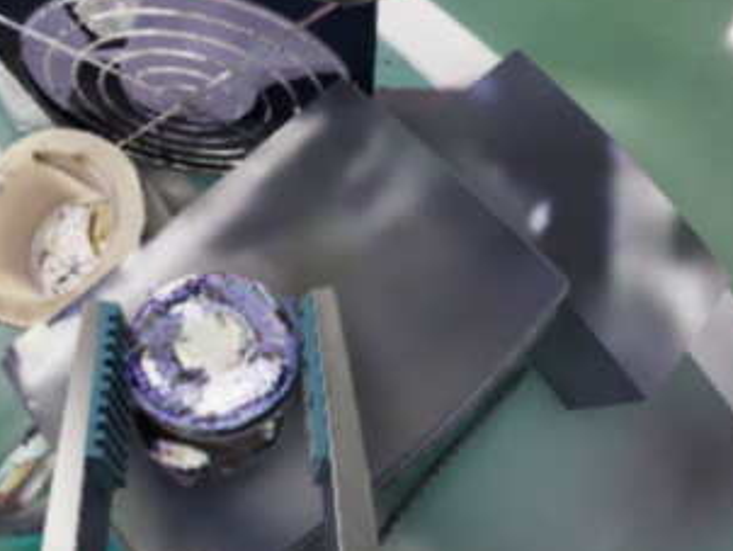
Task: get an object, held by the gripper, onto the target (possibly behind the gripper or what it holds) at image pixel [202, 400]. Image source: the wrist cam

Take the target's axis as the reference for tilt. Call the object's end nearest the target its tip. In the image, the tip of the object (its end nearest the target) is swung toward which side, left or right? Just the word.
left
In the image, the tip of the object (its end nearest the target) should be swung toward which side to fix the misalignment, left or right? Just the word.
right
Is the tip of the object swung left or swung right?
It's swung left.
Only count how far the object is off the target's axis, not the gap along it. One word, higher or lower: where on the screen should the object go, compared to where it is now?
lower
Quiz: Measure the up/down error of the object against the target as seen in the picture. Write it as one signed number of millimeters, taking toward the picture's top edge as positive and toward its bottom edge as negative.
+10.4 mm
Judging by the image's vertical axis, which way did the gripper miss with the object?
Up
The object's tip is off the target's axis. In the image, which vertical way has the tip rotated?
Down
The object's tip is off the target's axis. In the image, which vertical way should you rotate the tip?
Up
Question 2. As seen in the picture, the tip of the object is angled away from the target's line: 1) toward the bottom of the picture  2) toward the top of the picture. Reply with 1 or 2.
1
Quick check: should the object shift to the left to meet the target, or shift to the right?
It should shift to the left.
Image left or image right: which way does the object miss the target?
Image right
